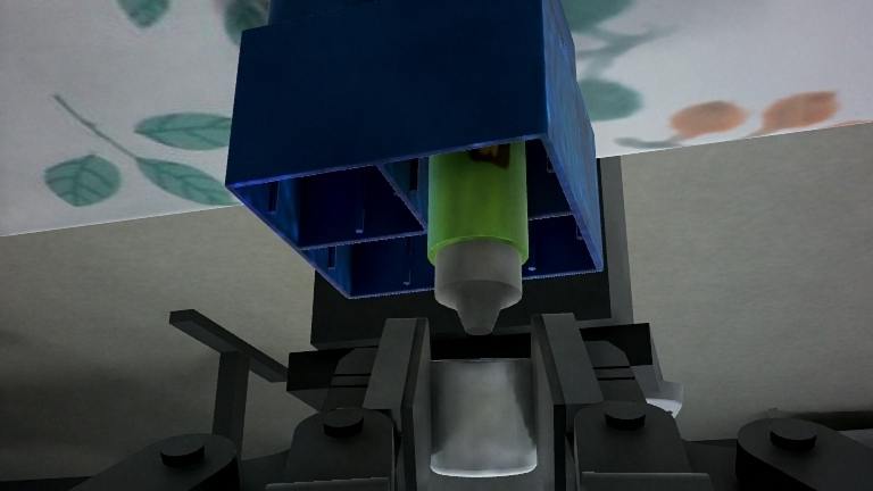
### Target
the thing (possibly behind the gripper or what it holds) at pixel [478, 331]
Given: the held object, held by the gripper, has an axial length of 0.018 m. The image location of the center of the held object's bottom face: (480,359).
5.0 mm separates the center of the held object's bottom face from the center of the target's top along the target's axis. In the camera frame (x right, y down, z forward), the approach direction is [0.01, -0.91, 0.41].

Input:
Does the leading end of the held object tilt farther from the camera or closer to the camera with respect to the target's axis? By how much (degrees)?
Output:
closer, 18°
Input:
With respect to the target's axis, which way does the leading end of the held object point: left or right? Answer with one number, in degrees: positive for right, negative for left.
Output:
-1
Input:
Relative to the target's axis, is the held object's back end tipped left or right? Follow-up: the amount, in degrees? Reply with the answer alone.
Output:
right, 1°
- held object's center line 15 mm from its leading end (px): (482,449)
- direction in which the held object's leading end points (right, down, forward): [-0.03, -0.99, 0.10]
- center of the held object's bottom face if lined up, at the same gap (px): (478,359)
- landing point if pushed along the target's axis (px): (479,331)
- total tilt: 18°
